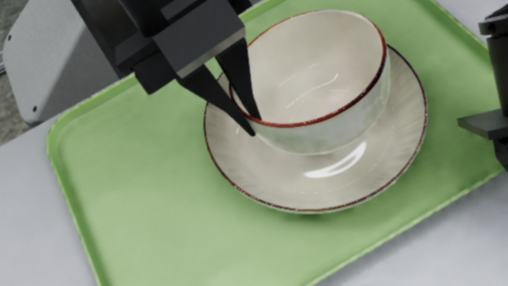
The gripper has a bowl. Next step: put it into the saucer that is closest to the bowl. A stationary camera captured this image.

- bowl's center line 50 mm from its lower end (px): (310, 81)

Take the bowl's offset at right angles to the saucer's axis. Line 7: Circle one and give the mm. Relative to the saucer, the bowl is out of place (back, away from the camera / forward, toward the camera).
Forward, toward the camera, 22.4 mm

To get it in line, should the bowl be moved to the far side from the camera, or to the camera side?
To the far side from the camera, 22.4 mm.
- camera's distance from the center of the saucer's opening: 49.0 cm
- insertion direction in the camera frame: [0.24, 0.53, 0.81]
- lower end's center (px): (328, 124)
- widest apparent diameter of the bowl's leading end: 76 px
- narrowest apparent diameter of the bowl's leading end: 55 px
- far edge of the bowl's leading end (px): (325, 98)
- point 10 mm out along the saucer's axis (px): (308, 102)

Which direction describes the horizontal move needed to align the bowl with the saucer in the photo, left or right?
Left

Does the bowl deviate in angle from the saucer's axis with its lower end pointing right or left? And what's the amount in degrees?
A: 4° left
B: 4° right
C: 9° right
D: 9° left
C

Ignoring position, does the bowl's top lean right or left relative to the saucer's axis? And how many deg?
left, 9°
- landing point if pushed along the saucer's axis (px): (329, 130)
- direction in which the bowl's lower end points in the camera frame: [0.40, 0.64, 0.66]

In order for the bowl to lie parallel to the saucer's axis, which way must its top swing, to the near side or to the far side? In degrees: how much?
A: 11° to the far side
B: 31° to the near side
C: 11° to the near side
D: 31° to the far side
C
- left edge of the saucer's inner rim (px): (205, 126)
